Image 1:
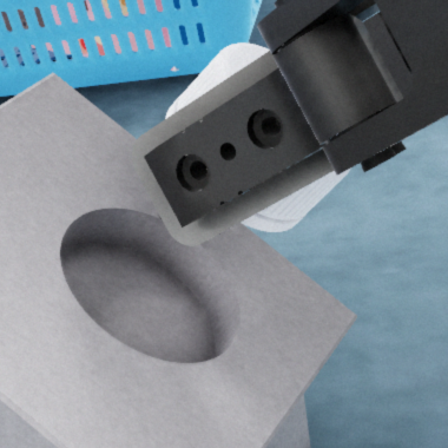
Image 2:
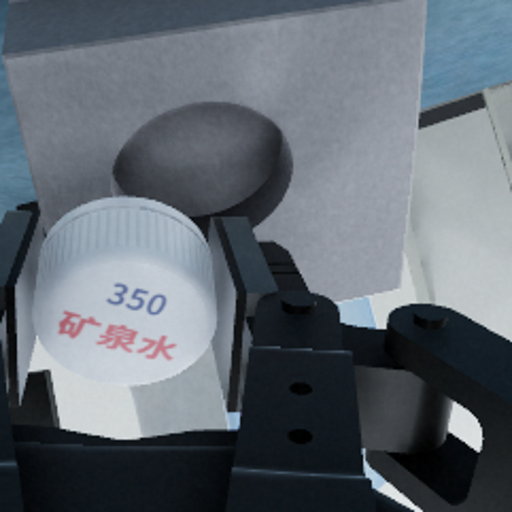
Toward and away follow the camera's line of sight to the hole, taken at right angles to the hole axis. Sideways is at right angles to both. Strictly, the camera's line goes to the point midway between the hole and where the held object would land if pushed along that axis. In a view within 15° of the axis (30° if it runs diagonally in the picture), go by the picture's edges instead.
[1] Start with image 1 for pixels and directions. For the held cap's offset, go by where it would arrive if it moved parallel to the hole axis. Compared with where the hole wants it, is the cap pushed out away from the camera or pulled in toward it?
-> Pushed out

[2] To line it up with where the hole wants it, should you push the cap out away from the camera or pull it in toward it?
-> Pull in

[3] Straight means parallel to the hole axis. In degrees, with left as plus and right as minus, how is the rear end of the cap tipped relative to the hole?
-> -8°
